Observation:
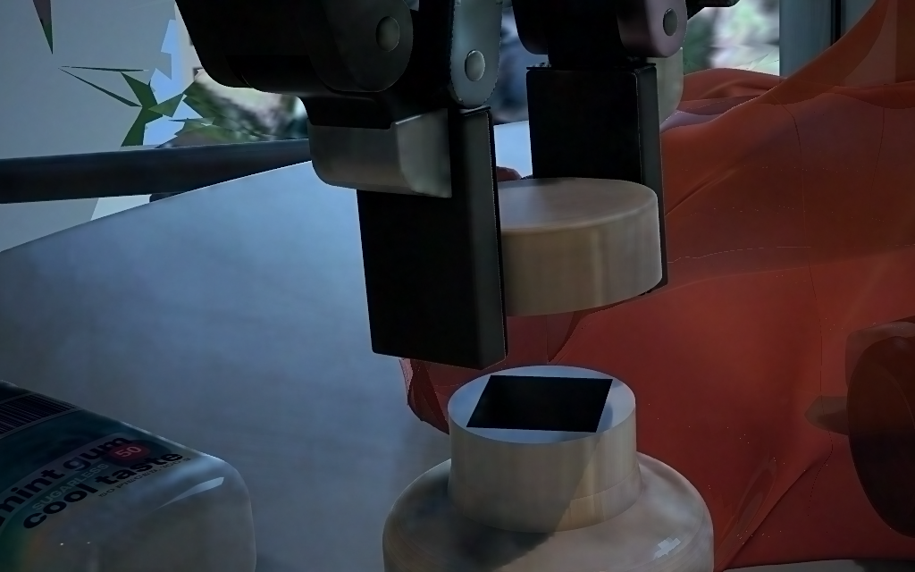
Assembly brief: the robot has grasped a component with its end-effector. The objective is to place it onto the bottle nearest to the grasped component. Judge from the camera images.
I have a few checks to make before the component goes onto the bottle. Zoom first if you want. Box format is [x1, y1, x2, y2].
[210, 140, 640, 570]
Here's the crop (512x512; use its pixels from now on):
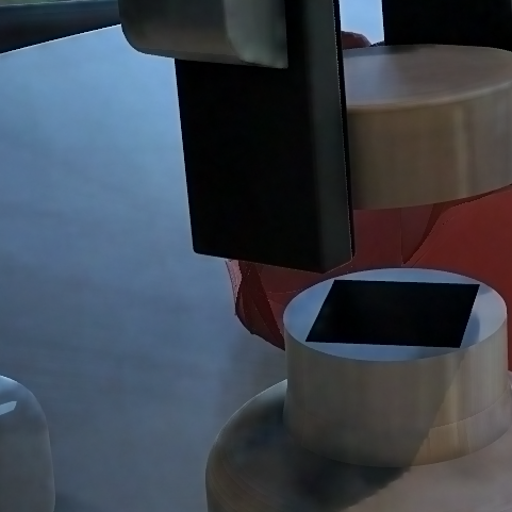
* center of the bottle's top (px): [394, 312]
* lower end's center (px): [387, 169]
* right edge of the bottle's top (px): [507, 307]
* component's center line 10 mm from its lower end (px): [382, 94]
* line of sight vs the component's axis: 76.0°
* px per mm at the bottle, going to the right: 7.2
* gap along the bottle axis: 23.8 mm
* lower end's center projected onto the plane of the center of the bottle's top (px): [395, 334]
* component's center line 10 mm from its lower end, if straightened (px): [384, 96]

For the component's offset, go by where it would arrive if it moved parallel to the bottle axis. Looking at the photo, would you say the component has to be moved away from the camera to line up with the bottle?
Yes

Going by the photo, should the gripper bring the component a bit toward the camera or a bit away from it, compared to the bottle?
A bit away from the camera, 7.4 mm.

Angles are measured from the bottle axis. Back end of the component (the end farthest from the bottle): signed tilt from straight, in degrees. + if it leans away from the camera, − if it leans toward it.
6.4°

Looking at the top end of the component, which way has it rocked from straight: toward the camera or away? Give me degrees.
Away from the camera, 6.4°
